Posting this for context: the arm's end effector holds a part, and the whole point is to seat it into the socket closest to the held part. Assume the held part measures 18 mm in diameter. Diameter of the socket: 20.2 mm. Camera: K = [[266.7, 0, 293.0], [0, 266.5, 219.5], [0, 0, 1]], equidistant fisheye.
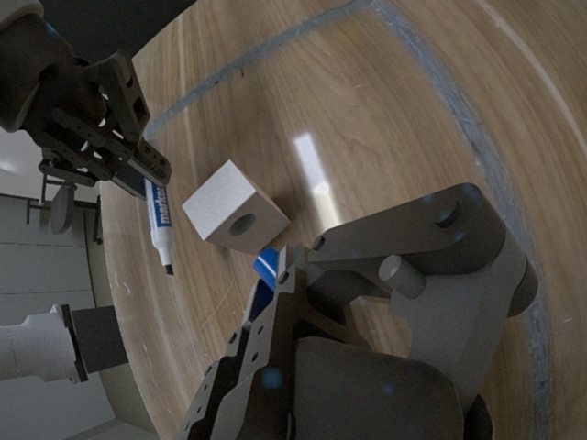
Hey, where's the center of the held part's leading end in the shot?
(263, 257)

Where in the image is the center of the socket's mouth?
(242, 225)

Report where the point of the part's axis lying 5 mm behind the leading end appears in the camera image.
(270, 263)

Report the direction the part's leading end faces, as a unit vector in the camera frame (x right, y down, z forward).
[-0.71, -0.63, 0.32]

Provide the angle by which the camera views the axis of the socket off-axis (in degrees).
64.1°

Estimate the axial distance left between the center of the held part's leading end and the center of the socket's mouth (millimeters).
28.5 mm

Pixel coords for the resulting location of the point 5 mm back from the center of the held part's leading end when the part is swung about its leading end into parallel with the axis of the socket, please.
(269, 264)

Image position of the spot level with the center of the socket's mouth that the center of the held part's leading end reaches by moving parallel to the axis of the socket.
(234, 218)

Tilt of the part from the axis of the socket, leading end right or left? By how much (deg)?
Left, 6.8°

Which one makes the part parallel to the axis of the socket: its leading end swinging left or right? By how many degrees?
Right, 6.8°

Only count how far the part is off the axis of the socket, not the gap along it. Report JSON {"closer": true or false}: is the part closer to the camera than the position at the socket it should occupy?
{"closer": true}

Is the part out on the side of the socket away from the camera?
No
